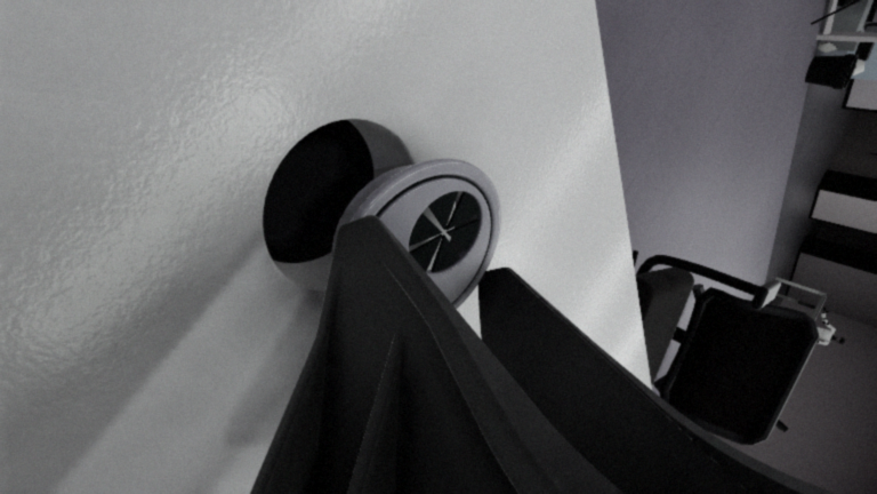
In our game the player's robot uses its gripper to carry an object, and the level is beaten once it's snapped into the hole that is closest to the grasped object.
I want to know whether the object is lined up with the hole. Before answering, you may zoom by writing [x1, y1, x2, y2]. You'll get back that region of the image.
[140, 0, 510, 370]
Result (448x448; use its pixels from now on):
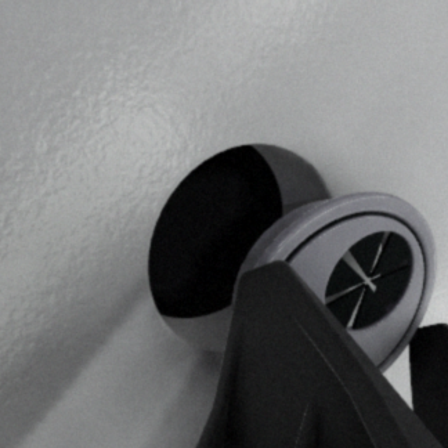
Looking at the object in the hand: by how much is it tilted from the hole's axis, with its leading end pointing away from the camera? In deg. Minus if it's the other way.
1
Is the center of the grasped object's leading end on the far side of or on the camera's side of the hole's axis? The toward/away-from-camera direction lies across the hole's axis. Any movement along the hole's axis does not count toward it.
far side
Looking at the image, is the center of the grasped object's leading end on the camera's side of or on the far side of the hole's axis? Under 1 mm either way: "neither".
far side
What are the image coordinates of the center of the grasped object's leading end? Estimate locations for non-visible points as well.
(314, 285)
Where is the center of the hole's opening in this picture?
(254, 254)
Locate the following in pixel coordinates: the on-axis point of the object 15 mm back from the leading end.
(348, 313)
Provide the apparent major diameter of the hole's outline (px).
219 px
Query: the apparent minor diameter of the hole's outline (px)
176 px
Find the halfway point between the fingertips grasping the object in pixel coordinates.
(358, 300)
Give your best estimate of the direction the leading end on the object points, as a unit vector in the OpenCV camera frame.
[-0.61, -0.46, 0.65]
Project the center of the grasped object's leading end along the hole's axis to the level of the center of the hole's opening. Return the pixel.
(301, 278)
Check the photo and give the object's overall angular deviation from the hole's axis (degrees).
8°
